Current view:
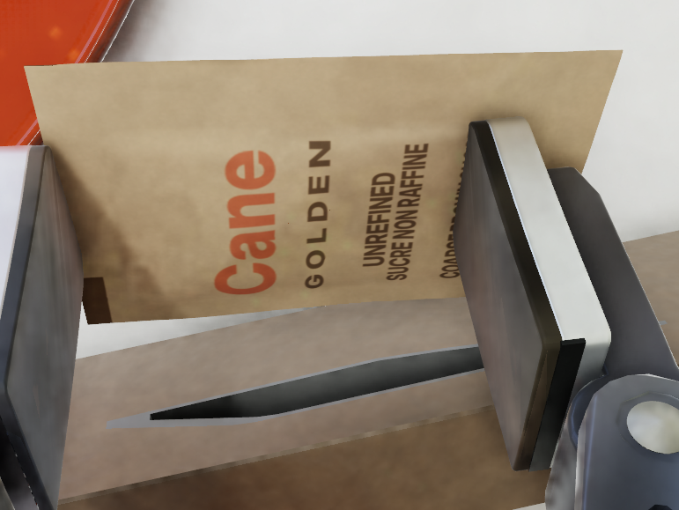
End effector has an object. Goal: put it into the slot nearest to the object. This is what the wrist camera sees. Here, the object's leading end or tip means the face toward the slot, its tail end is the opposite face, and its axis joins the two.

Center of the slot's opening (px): (385, 374)
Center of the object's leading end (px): (322, 306)
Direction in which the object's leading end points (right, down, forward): [-0.05, 0.66, 0.75]
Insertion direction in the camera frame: [0.17, 0.87, 0.47]
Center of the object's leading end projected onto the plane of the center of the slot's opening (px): (337, 378)
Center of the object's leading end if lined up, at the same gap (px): (372, 301)
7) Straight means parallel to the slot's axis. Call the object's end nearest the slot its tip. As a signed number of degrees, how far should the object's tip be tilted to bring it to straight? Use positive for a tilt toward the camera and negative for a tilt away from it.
+22°
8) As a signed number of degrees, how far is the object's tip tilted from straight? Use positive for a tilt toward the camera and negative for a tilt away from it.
-22°
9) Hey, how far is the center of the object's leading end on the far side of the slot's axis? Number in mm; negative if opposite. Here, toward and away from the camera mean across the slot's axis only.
1.3
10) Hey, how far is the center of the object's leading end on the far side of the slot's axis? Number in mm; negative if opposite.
1.3
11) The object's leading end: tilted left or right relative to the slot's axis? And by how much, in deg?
10 degrees left
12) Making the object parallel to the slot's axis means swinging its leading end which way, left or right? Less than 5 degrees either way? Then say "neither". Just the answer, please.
Right
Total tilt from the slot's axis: 24 degrees
